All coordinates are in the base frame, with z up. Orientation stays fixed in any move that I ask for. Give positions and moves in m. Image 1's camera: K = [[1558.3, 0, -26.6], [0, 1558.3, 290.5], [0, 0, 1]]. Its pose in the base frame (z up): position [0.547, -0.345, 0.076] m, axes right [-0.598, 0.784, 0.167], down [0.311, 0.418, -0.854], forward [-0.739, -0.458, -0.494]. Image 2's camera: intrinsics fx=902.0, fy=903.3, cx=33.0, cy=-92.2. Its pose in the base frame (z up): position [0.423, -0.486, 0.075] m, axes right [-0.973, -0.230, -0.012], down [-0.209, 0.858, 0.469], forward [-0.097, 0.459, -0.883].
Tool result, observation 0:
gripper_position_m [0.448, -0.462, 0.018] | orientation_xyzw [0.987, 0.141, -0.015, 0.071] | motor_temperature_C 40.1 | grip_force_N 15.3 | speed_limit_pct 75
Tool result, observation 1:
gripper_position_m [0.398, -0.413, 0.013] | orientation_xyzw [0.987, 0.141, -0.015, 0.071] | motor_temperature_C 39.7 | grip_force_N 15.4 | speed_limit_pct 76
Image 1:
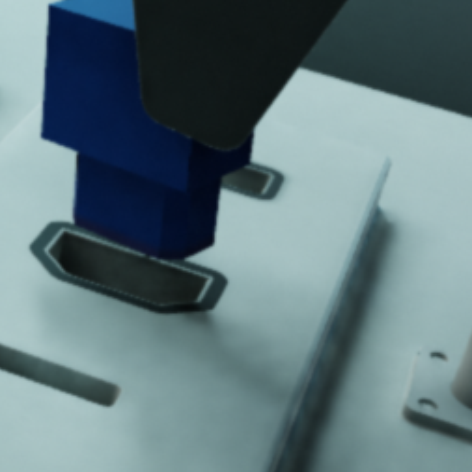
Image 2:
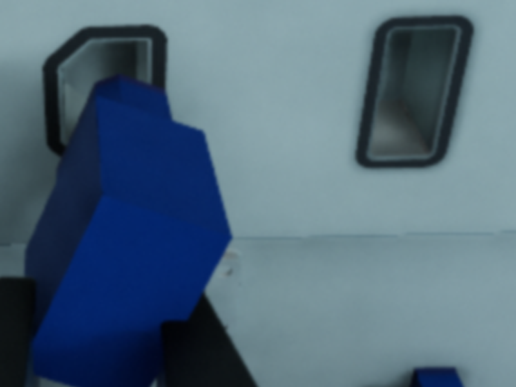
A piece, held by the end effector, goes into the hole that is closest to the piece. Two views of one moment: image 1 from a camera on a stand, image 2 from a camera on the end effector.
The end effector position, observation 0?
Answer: [0.448, -0.462, 0.018]
